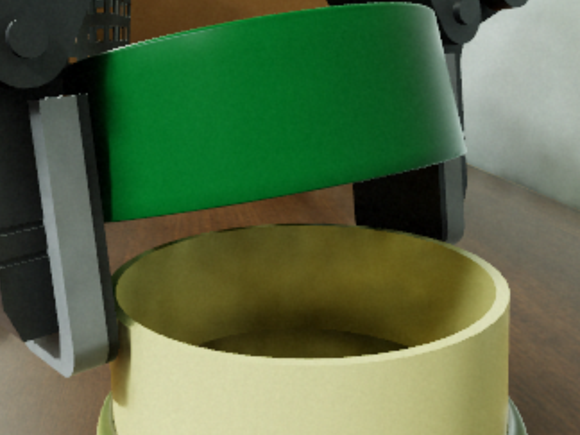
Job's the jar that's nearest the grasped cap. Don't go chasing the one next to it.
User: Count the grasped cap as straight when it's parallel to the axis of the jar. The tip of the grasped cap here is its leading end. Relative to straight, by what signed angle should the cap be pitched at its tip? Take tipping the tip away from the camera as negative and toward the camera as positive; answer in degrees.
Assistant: -9°
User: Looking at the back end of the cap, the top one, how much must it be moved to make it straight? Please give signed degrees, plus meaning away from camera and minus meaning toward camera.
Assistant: -9°
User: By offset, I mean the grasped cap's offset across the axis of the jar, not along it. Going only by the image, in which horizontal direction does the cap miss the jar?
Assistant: Leftward
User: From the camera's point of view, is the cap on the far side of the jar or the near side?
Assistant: The far side
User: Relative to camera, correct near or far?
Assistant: Near
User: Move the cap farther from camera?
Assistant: No
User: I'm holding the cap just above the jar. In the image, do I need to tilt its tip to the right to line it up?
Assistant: No
